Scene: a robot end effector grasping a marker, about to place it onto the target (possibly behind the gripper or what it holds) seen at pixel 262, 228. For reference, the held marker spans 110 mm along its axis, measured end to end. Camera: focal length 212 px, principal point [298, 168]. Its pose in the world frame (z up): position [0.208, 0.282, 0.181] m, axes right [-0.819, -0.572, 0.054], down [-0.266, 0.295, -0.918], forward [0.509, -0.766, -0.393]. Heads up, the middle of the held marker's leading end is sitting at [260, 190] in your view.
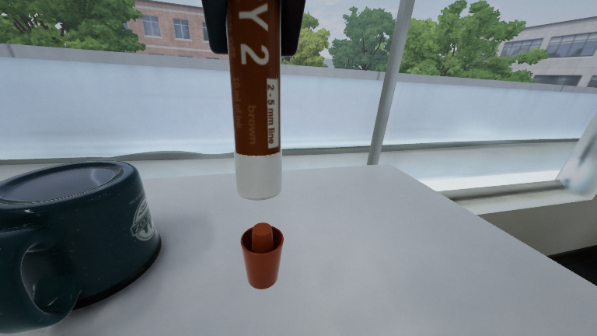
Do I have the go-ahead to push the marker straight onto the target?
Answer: Not yet. Swing the marker's upper end 5 deg toward the camera, pivoting on its bottom. Then slide it straight on.
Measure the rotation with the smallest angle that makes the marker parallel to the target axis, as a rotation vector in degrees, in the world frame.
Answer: [-3, -4, 0]
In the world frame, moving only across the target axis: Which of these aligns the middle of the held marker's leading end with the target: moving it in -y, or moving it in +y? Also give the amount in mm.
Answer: -y, 0.4 mm
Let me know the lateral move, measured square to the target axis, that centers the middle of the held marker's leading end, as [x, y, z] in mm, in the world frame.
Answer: [-0.5, -0.4, 0.0]
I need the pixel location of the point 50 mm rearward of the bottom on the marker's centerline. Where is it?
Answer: [254, 49]
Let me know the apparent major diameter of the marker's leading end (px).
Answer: 45 px
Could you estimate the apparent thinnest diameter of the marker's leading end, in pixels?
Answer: 19 px
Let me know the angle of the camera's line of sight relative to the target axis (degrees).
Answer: 51 deg
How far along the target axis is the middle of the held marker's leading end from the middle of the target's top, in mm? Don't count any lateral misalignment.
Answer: 18.5 mm
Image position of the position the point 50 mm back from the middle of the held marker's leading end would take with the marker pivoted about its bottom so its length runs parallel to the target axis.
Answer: [257, 47]
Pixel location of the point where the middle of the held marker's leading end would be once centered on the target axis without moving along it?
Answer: [261, 190]
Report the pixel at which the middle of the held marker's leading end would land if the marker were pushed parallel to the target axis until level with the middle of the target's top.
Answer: [260, 228]
